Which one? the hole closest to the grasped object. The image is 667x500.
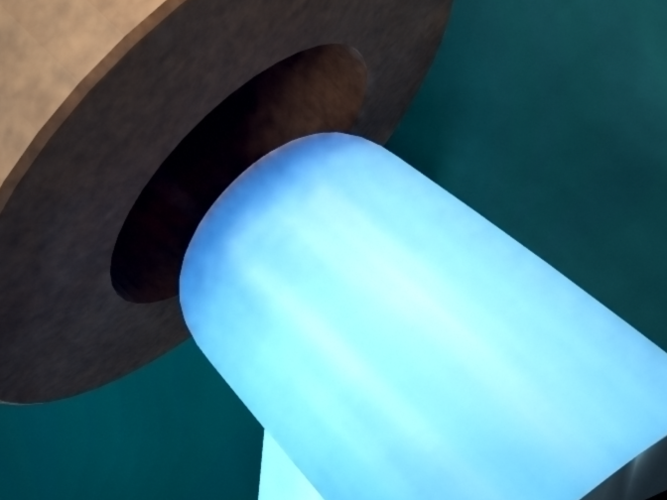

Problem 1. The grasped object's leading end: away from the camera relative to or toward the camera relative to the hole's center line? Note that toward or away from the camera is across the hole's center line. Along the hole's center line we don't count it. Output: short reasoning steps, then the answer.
Leading end at (241, 198), hole at (250, 180)
Gap along the axis ≈ 1.9 mm
Pushed straight in, it lands at (231, 187)
Its miss has a component of 8.7 px toward the camera
Scale that way ≈ 3.08 px/mm
Offset = 8.7 / 3.08 = 2.8 mm
Answer: toward

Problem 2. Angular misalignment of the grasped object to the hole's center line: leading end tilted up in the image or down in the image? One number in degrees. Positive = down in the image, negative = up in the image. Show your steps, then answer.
Leading end at (241, 198)
30 mm back along its center line: (430, 372)
If it were straight, that would be at (426, 376)
The difference has a component of 5.3 px up in the image
At about 9.06 px/mm, that's 5.3 / 9.06 = 0.6 mm
Its tail end leans asin(0.6 / 30) = 1° that way, so its leading end points down in the image
Answer: +1

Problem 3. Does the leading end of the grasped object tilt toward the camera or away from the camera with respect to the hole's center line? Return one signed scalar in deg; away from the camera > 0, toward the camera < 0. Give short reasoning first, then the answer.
If it were straight, the grasped object would be seen about 69° from end-on
It's seen about 71° from end-on
Its tail end leans 71 - 69 = 2° away from the camera, so its leading end points toward the camera
Answer: -2

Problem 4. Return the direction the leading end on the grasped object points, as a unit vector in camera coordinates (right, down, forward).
[-0.73, -0.65, 0.19]

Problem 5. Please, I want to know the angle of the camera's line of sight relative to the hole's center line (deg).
69°

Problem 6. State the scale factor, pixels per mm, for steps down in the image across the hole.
8.2

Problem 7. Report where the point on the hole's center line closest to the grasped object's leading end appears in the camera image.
(260, 190)
